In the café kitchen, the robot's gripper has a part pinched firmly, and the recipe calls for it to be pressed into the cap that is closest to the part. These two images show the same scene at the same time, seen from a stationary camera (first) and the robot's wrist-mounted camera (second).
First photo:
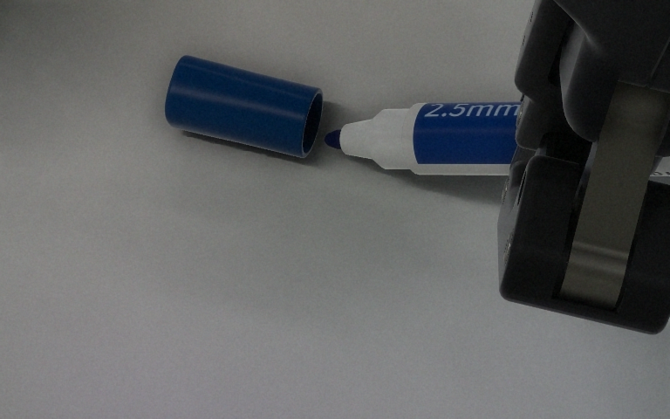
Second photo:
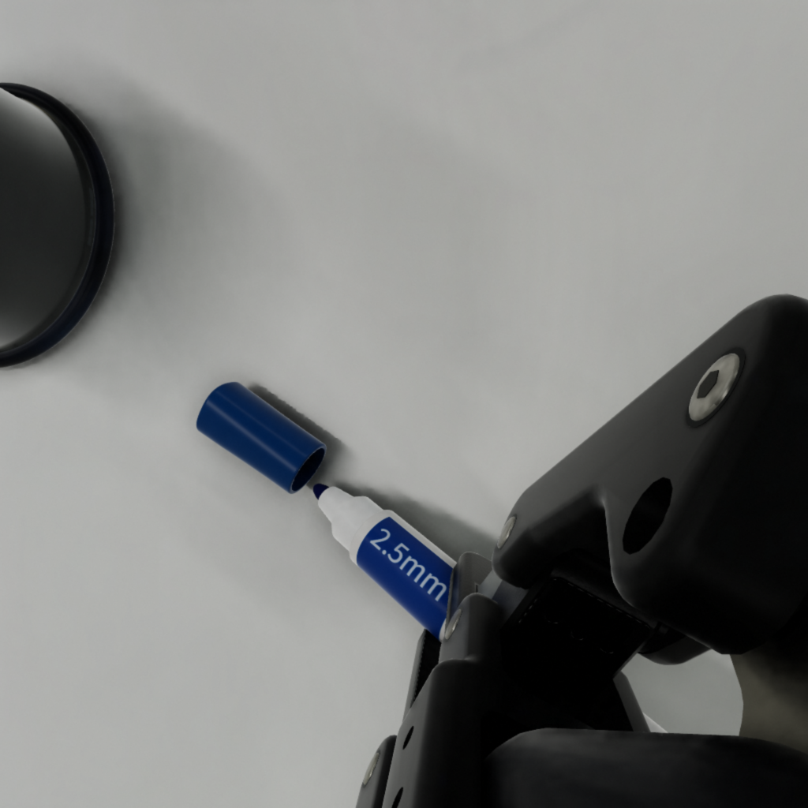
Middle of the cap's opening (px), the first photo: (312,123)
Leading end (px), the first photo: (324,139)
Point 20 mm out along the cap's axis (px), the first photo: (398,144)
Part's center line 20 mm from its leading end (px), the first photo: (402,139)
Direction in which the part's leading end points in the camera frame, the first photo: [-0.85, -0.01, 0.52]
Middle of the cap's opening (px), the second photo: (308,469)
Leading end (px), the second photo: (314,485)
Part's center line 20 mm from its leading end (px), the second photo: (362,527)
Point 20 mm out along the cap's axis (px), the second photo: (368,511)
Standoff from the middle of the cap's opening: 3.7 mm
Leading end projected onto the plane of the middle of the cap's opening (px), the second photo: (304,478)
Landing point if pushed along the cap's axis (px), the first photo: (309,135)

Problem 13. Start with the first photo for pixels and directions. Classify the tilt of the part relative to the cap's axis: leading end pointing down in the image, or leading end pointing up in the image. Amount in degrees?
12 degrees down

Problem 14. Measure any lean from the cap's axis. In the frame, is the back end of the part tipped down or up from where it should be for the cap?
up

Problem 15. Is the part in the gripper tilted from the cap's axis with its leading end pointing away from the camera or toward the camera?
Away

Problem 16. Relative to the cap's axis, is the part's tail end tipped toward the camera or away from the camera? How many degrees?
21 degrees toward

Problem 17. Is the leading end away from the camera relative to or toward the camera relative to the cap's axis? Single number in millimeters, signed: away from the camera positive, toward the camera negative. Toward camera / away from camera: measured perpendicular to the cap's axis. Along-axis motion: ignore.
-0.6

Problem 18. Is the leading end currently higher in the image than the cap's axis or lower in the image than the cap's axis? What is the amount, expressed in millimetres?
2.9 mm lower

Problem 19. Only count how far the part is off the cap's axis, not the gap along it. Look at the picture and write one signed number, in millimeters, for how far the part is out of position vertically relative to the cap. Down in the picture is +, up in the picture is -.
+2.9 mm

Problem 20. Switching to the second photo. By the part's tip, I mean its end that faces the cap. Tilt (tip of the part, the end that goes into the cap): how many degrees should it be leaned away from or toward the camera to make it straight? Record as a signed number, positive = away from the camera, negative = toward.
-23°

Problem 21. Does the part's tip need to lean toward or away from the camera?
It needs to lean toward the camera.
